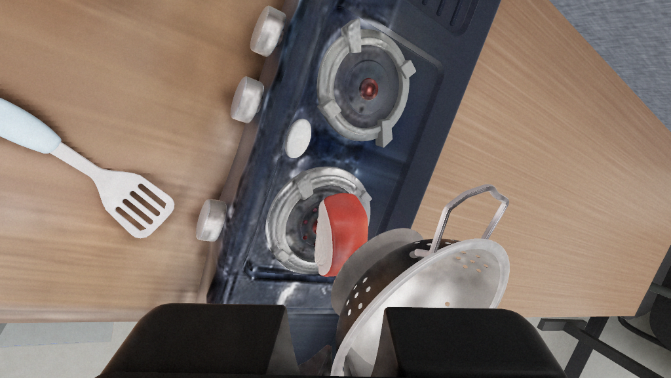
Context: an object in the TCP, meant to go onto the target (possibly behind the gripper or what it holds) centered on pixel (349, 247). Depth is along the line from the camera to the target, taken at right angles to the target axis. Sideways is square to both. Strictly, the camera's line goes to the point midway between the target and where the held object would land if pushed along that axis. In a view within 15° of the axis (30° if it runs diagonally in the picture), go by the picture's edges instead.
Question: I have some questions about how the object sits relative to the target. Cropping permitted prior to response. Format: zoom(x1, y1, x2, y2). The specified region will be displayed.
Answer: zoom(290, 170, 480, 360)
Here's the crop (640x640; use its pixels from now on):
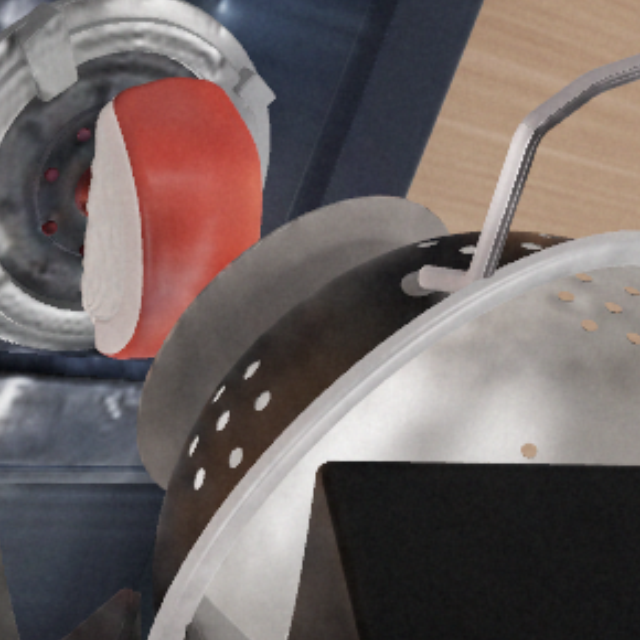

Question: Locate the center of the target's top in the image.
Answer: (197, 261)

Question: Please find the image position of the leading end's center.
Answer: (303, 353)

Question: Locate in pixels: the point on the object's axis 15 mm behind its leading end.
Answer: (361, 420)

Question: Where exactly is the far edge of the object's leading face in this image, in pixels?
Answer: (379, 415)

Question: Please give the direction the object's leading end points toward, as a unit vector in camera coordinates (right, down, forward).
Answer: [-0.47, -0.47, 0.75]

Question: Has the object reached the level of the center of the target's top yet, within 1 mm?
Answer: No

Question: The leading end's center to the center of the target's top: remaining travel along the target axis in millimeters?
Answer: 40.2 mm

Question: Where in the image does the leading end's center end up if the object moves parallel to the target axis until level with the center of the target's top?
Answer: (179, 246)

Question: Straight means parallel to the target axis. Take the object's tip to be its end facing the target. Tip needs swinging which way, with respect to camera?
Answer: Away from the camera.

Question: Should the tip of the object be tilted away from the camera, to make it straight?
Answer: Yes

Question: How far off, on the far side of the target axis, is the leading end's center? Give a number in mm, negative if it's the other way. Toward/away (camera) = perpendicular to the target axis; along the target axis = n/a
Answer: -5.6

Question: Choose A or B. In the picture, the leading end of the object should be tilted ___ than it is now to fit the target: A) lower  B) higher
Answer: A

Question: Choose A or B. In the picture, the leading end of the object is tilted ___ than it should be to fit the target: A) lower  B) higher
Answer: B
